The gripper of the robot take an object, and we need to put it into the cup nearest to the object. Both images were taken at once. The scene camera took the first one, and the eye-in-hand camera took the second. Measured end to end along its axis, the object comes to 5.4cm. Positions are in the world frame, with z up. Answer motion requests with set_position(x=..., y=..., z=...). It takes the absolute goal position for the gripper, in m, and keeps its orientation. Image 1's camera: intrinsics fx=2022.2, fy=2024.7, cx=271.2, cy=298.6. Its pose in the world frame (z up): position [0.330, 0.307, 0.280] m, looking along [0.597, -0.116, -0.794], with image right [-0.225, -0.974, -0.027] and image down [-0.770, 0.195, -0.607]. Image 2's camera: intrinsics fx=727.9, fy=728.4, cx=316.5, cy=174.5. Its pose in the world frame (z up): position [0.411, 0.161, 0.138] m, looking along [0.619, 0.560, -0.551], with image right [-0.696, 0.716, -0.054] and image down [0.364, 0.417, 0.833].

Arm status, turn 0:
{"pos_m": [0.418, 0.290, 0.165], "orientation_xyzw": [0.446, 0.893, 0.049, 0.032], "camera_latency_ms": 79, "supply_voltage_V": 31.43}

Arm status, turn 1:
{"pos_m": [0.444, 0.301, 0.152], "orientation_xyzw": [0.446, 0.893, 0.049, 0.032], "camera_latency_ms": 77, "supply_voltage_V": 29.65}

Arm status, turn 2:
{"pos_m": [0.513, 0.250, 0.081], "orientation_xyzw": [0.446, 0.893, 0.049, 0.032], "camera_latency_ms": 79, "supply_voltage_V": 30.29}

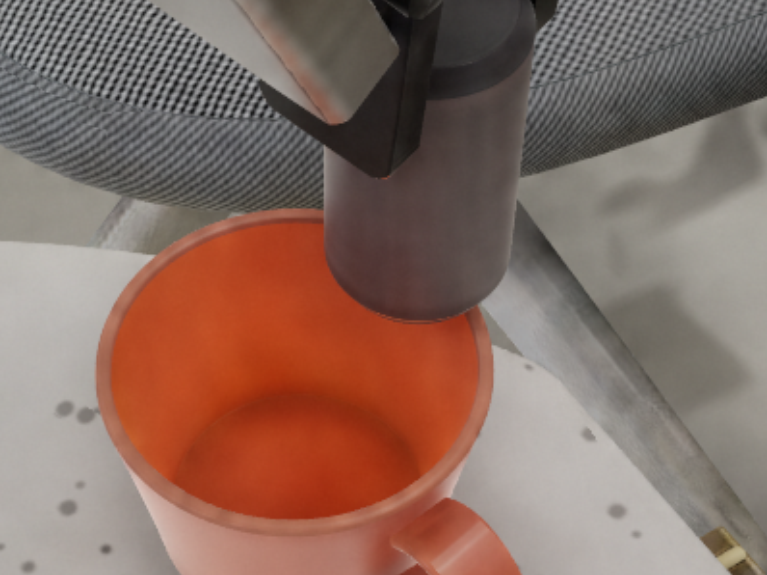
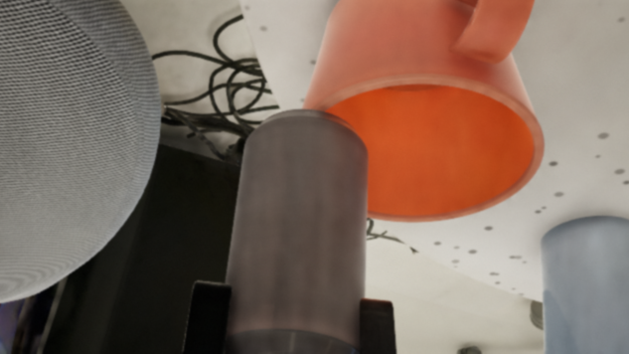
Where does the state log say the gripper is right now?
[0.513, 0.250, 0.081]
